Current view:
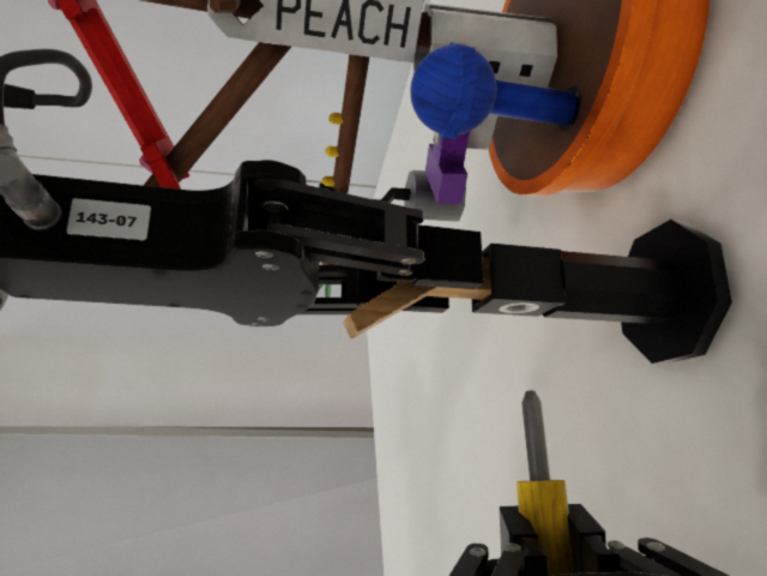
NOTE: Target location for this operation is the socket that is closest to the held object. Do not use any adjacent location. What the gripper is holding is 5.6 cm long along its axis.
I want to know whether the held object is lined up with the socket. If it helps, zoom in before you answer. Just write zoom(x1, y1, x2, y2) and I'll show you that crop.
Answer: zoom(360, 260, 610, 510)
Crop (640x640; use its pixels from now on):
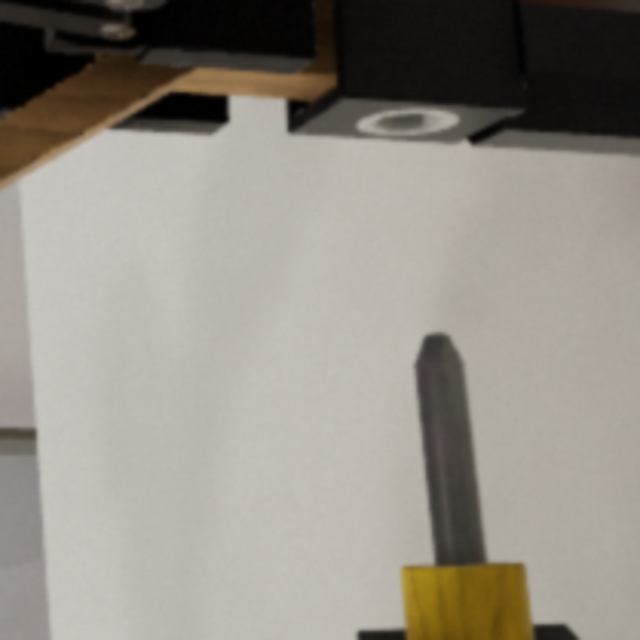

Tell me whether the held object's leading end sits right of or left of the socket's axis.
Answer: Right

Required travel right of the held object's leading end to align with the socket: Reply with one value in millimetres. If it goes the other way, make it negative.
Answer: -1.7

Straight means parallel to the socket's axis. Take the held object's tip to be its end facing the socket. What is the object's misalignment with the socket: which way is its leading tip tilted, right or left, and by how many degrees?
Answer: Left, 2.0 degrees

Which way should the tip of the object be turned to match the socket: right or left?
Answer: Right

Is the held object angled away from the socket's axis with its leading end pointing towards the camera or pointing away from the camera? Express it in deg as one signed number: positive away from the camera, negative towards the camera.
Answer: 0.1

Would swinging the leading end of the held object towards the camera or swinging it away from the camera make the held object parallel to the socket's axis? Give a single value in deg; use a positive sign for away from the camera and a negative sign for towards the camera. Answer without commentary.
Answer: -0.1

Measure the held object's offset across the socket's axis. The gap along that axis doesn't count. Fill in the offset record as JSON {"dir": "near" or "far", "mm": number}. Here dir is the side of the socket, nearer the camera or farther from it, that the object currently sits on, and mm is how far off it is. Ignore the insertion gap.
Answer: {"dir": "near", "mm": 6.0}

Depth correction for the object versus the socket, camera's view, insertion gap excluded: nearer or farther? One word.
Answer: farther
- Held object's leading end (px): (436, 334)
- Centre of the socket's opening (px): (407, 122)
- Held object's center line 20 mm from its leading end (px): (454, 495)
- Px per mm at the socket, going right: 7.4
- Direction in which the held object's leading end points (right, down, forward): [-0.03, -0.95, 0.30]
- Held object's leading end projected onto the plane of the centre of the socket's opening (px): (419, 110)
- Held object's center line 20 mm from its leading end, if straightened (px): (448, 495)
